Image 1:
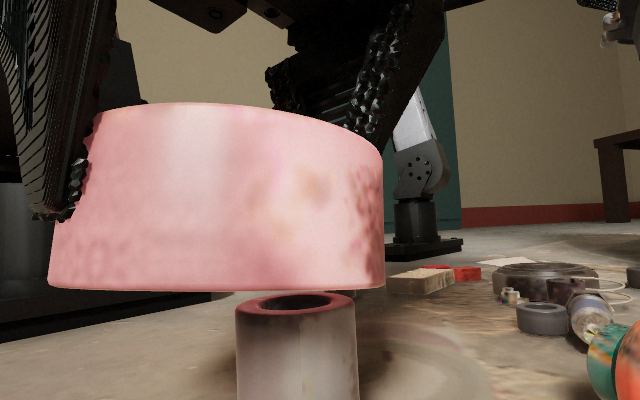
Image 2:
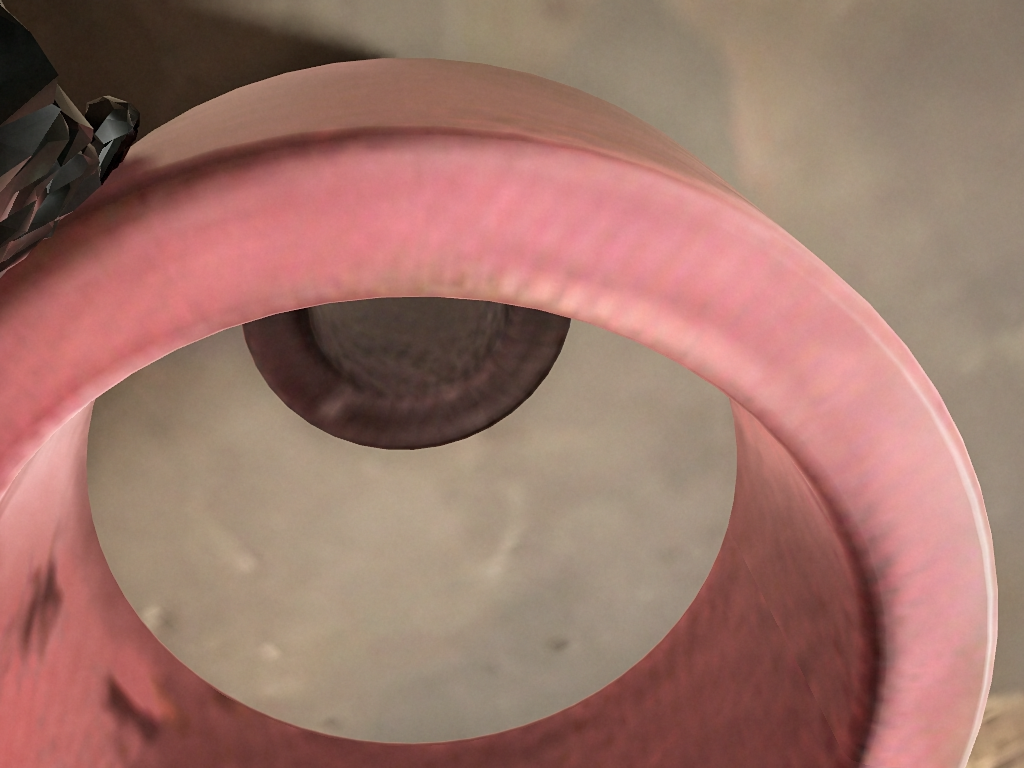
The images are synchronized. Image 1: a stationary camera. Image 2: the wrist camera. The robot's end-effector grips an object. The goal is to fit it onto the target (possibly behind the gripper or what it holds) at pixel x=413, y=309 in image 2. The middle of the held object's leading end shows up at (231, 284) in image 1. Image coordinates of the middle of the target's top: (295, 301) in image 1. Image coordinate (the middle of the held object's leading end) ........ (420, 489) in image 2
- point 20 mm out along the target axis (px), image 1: (291, 216)
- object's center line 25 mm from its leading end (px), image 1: (237, 179)
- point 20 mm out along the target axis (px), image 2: (444, 432)
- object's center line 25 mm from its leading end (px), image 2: (420, 689)
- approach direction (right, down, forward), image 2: [-0.18, -0.46, 0.87]
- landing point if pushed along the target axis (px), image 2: (414, 459)
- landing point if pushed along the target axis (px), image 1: (232, 306)
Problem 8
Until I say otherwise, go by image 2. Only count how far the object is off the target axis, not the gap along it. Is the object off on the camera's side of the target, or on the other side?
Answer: the other side
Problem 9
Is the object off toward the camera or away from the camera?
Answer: away from the camera
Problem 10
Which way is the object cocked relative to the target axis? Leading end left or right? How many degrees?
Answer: right, 5 degrees
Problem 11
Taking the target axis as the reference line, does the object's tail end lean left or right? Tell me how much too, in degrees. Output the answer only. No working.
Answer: left, 5 degrees
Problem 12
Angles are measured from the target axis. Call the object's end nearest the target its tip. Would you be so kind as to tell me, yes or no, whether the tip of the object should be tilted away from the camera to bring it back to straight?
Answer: No
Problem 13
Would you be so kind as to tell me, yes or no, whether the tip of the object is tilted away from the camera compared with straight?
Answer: Yes
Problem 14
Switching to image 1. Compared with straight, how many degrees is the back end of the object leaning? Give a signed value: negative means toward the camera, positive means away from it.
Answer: +6°
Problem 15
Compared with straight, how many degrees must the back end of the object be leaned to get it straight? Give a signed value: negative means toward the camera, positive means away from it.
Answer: -6°
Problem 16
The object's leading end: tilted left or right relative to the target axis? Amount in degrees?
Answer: left, 4 degrees
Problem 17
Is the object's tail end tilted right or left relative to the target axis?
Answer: right
